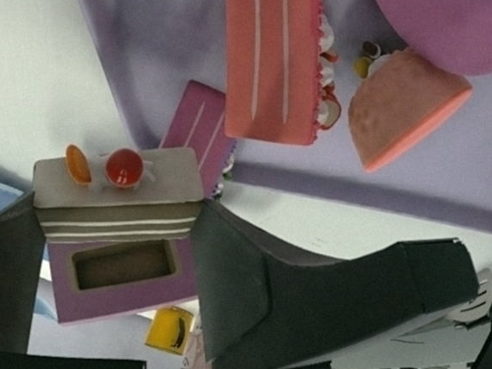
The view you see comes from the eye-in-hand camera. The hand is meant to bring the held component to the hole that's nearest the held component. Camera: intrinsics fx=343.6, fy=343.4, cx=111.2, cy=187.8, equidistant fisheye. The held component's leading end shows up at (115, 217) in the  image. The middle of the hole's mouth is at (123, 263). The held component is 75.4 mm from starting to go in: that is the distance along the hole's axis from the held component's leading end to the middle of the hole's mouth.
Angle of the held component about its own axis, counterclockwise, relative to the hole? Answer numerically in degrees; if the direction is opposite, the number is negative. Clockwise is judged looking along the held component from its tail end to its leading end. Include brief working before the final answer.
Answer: Across its leading end, its midline runs from (46, 220) to (183, 213)
Matched to the hole, that would run from (46, 228) to (181, 205)
So it's rolled about 8° clockwise
=> -8
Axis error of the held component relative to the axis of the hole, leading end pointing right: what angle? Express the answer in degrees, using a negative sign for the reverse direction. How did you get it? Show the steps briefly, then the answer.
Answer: Leading end at (115, 217)
50 mm back along its center line: (118, 152)
If it were straight, that would be at (114, 159)
The difference has a component of 3.7 px right
At about 2.96 px/mm, that's 3.7 / 2.96 = 1.2 mm
Its tail end leans asin(1.2 / 50) = 1° that way, so its leading end points left
=> -1
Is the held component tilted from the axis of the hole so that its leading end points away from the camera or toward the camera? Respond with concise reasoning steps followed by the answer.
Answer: If it were straight, the held component would be seen about 23° from end-on
It's seen about 26° from end-on
Its tail end leans 26 - 23 = 3° away from the camera, so its leading end points toward the camera
=> toward
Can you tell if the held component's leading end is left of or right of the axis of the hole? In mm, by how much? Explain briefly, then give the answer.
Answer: Leading end at (115, 217), hole at (123, 263)
Gap along the axis ≈ 75.4 mm
Pushed straight in, it lands at (116, 260)
Its miss has a component of 7.3 px left
Scale that way ≈ 1.5 px/mm
Offset = 7.3 / 1.5 = 4.9 mm
=> left, 4.9 mm
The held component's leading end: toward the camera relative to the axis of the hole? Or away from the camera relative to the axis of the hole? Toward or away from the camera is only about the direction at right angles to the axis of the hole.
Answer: away
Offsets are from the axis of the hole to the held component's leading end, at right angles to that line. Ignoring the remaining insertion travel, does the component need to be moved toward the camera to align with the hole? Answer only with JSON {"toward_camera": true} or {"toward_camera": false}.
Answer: {"toward_camera": true}
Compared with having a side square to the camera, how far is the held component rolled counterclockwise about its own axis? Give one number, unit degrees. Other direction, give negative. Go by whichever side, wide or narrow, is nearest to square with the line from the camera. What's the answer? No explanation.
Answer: 6
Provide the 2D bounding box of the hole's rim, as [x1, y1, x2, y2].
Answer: [70, 233, 177, 293]
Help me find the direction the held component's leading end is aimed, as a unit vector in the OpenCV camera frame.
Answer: [-0.01, 0.51, 0.86]
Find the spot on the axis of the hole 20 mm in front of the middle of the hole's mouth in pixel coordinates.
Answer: (124, 254)
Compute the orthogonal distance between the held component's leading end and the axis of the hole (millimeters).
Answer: 5.2 mm
